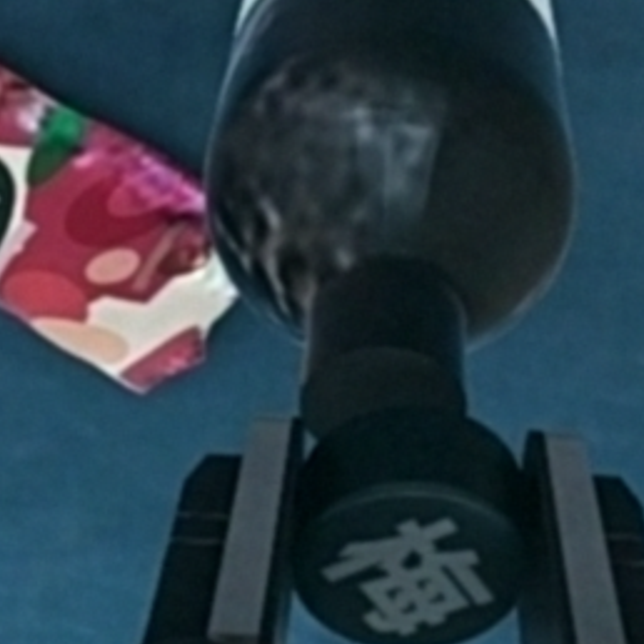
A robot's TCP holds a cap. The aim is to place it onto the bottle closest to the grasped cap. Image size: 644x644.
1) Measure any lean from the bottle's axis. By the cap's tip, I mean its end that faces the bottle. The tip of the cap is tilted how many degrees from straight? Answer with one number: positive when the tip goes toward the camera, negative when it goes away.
-6.1°
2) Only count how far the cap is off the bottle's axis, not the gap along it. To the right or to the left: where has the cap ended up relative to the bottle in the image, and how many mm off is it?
To the right, 4 mm
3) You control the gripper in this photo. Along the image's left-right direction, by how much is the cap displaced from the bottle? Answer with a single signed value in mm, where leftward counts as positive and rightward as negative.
-4 mm
